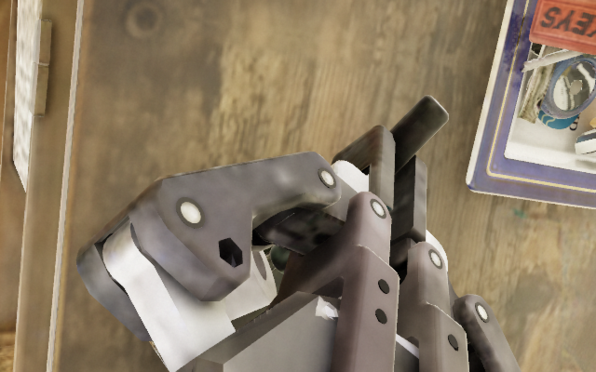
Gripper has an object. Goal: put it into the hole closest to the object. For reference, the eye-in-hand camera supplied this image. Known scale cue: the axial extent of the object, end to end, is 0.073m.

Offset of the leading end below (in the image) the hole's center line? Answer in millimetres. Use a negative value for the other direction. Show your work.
Leading end at (278, 263), hole at (259, 261)
Gap along the axis ≈ 6.0 mm
Pushed straight in, it lands at (261, 270)
Its miss has a component of 9.0 px down in the image
Scale that way ≈ 3.04 px/mm
Offset = 9.0 / 3.04 = 3.0 mm
Answer: 3.0

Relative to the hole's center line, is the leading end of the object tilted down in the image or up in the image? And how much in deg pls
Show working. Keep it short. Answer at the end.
Leading end at (278, 263)
50 mm back along its center line: (386, 157)
If it were straight, that would be at (420, 203)
The difference has a component of 55.1 px up in the image
At about 3.19 px/mm, that's 55.1 / 3.19 = 17.3 mm
Its back end leans asin(17.3 / 50) = 20° that way, so its leading end points down in the image
Answer: 20° down

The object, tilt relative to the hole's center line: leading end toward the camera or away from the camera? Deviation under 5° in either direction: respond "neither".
Away
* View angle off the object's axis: 69°
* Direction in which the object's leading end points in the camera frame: [-0.67, 0.69, 0.27]
